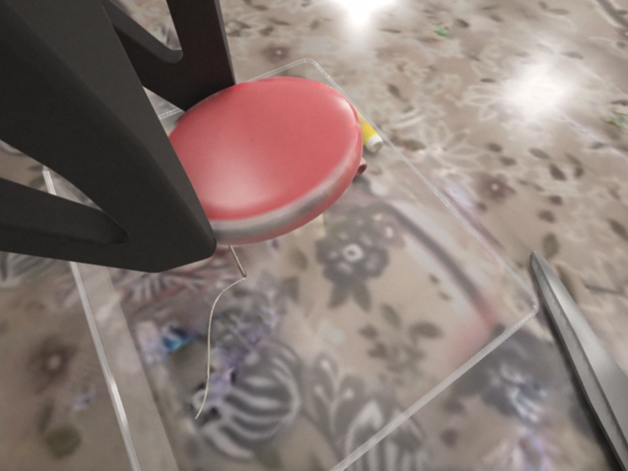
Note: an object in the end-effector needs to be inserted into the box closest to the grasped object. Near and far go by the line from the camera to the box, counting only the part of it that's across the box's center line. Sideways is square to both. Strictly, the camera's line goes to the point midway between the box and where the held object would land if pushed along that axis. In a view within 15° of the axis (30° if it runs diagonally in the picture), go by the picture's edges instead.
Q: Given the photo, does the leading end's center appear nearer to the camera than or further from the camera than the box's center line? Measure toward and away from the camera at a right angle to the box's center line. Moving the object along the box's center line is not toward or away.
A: further

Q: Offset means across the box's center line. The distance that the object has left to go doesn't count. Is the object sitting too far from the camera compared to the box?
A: Yes

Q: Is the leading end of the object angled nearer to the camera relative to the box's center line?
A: yes

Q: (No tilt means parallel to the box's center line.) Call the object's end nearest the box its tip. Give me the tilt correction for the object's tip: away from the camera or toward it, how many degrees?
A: Away from the camera, 8°

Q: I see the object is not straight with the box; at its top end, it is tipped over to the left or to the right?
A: It is tipped to the left.

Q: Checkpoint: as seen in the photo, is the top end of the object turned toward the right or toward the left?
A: left

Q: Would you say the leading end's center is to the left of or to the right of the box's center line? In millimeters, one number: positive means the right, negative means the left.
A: 3.0

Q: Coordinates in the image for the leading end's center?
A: (260, 157)

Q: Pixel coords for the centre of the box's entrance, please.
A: (267, 227)

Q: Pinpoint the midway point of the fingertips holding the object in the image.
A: (203, 169)

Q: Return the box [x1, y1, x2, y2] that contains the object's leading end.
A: [157, 92, 363, 248]

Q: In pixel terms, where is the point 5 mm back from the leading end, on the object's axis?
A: (252, 141)

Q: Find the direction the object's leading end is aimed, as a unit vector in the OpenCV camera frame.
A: [0.14, 0.61, 0.78]

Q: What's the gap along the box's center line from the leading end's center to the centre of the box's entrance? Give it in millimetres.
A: 15.4 mm

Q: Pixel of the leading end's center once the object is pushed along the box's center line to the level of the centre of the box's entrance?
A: (270, 195)

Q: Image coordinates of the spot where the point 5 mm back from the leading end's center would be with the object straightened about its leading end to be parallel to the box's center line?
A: (255, 143)
